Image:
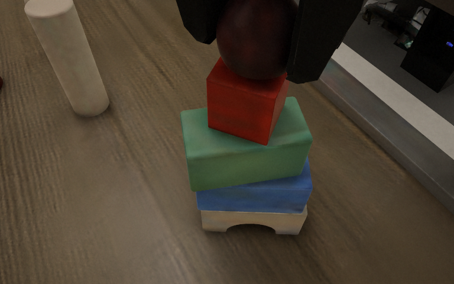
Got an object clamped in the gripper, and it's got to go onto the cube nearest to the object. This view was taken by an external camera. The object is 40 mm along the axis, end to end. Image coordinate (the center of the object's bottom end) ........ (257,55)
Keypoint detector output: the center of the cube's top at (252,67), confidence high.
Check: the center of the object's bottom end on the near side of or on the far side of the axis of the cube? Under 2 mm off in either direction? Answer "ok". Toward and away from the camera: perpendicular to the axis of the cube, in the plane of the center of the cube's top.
ok
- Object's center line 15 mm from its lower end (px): (261,20)
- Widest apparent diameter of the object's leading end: 75 px
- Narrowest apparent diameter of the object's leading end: 46 px
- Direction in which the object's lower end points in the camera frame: [-0.03, 0.62, 0.79]
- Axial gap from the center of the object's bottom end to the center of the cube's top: 5 mm
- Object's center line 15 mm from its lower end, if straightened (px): (261,20)
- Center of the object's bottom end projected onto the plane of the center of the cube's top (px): (256,66)
